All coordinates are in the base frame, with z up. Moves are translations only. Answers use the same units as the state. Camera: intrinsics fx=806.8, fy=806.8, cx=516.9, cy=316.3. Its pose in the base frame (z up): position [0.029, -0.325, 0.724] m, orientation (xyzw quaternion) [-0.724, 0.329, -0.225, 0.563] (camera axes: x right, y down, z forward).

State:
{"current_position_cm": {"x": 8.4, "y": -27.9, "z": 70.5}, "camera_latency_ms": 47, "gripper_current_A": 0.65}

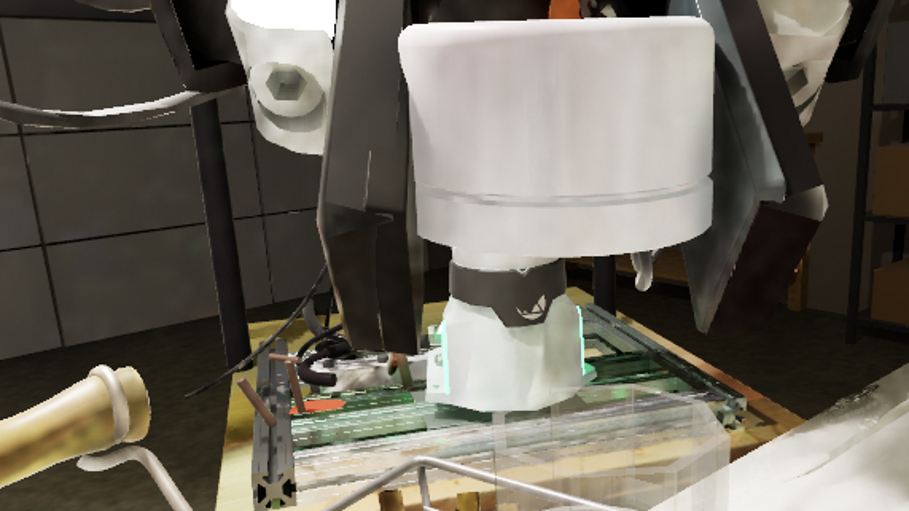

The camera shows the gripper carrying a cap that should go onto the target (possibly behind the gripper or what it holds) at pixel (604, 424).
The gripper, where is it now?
{"x": 8.4, "y": -27.9, "z": 70.5}
